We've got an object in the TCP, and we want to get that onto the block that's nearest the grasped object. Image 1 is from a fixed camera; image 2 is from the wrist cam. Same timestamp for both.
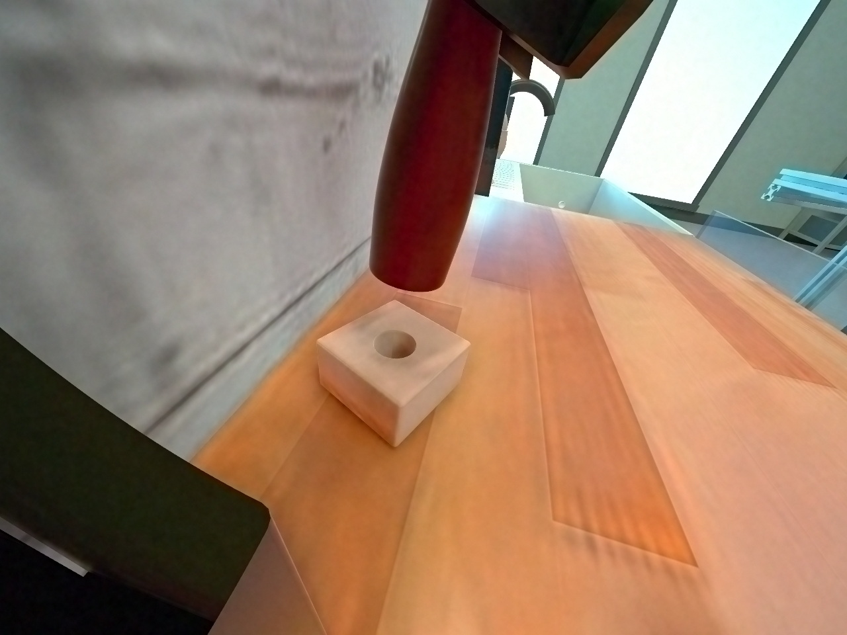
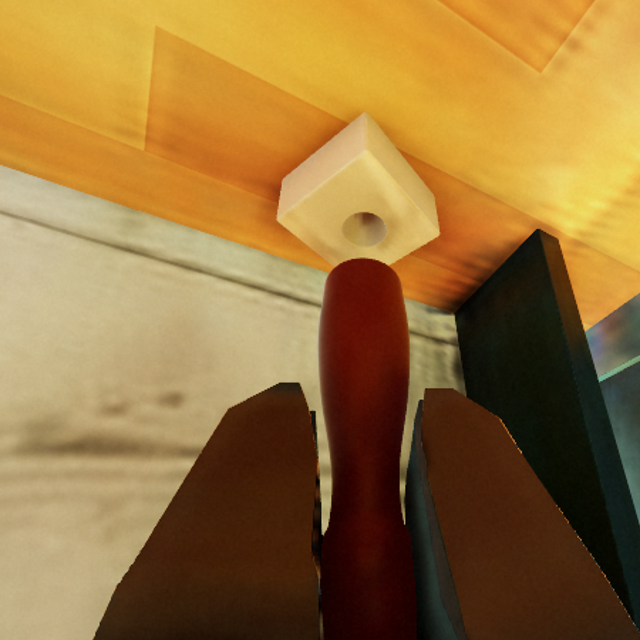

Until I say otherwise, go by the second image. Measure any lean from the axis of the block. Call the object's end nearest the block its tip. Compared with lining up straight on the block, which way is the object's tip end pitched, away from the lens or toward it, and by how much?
Away from the lens, 6°
